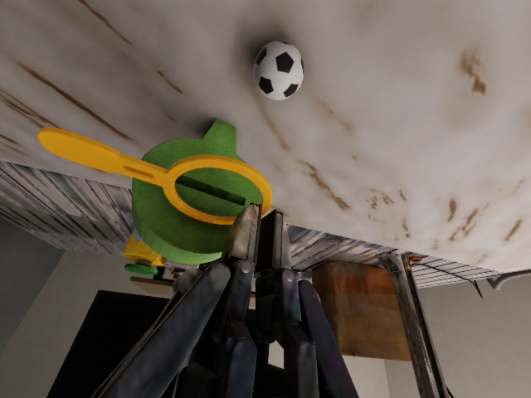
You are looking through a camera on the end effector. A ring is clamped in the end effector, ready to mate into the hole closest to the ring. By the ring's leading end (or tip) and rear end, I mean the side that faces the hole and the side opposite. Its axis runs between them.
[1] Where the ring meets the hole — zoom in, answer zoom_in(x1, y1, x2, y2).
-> zoom_in(80, 140, 280, 340)
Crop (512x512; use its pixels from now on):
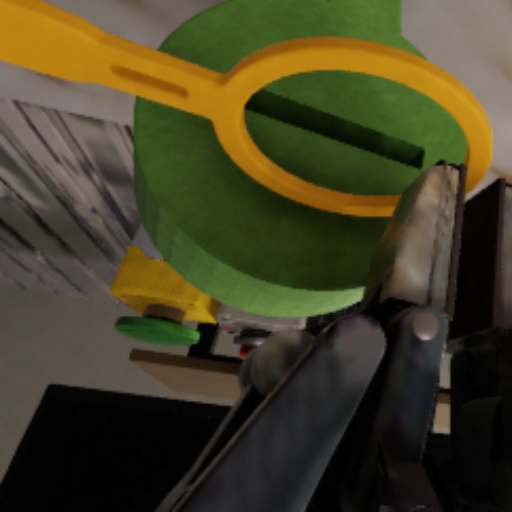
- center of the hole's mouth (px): [328, 125]
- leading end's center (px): [318, 203]
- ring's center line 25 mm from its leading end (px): [349, 157]
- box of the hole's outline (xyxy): [212, 74, 425, 170]
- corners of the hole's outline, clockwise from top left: [222, 74], [425, 148], [421, 170], [212, 97]
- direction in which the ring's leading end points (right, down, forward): [-0.50, 0.50, 0.71]
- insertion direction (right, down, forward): [-0.49, 0.43, 0.76]
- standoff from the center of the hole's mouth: 3.0 mm
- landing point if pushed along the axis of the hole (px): [315, 206]
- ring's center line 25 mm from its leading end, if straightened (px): [346, 165]
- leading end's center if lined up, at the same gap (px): [331, 120]

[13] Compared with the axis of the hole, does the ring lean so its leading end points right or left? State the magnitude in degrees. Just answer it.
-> 1° left

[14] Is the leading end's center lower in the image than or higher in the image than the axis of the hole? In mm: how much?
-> 26.2 mm lower

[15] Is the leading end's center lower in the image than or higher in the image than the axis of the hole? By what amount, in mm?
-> 26.2 mm lower

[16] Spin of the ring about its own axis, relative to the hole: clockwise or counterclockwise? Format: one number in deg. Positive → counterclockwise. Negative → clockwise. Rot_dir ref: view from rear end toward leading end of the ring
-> 1

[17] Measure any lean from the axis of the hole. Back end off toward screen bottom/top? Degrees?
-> Toward screen top, 5°
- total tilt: 5°
